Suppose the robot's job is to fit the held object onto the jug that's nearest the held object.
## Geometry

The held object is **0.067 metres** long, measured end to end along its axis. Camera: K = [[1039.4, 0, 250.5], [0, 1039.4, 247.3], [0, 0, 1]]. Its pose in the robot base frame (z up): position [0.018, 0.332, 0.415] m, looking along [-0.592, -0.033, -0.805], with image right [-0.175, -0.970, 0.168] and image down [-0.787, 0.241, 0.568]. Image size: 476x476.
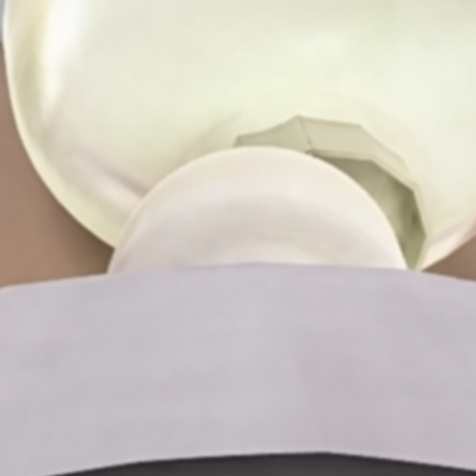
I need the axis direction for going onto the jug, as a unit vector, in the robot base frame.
[0.00, 0.00, -1.00]

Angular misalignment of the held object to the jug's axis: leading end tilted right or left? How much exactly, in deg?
Right, 4 degrees

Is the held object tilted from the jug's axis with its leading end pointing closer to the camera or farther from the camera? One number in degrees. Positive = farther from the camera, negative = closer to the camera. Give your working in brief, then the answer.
Leading end at (257, 288)
10 mm back along its center line: (257, 304)
If it were straight, that would be at (266, 319)
The difference has a component of 14.8 px closer to the camera
At about 4.04 px/mm, that's 14.8 / 4.04 = 3.7 mm
Its rear end leans asin(3.7 / 10) = 22° that way, so its leading end points farther from the camera
=> 22

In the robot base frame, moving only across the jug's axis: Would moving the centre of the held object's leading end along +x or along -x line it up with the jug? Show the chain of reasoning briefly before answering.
Move right ≈ 13.8 mm, along [0.10, -0.99, 0.00]
Move farther from the camera ≈ 7.5 mm, along [-0.99, -0.10, 0.00]
x: 13.8 × 0.1 + 7.5 × -0.99 = -6.0 mm
=> -x

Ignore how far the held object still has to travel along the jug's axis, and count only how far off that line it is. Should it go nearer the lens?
No

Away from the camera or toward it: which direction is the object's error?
Toward the camera.

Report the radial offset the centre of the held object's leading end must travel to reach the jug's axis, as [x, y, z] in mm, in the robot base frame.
[-6.1, -14.5, 0.0]

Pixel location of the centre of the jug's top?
(316, 253)

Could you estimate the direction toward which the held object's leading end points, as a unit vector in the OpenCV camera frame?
[0.01, -0.27, 0.96]

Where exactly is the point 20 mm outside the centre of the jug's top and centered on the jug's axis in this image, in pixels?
(338, 310)

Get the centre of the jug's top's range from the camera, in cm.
22.3 cm

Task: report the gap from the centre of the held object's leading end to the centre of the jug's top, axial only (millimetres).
14.5 mm

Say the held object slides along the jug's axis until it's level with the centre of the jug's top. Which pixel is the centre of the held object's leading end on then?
(245, 246)
